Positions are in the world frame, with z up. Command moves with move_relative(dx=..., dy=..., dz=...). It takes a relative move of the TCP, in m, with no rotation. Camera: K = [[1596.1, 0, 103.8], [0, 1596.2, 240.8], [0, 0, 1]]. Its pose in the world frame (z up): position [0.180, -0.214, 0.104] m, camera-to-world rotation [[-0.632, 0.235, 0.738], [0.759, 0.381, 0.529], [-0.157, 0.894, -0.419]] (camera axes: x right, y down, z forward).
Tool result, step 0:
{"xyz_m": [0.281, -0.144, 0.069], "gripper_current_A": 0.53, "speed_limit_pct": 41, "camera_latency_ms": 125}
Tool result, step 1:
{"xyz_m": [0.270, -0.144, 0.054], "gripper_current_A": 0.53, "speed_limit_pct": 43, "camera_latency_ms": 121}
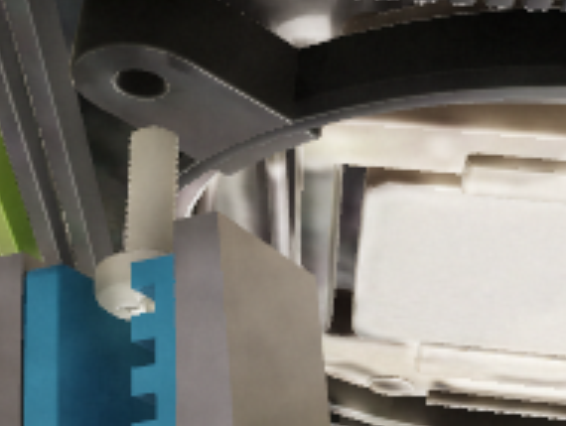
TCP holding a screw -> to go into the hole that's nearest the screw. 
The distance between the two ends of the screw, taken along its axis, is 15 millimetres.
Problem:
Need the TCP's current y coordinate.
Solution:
-0.144 m
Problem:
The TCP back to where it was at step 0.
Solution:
move_relative(dx=0.011, dy=0.000, dz=0.015)
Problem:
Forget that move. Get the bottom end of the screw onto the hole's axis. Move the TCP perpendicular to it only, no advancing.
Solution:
move_relative(dx=0.000, dy=-0.002, dz=0.000)
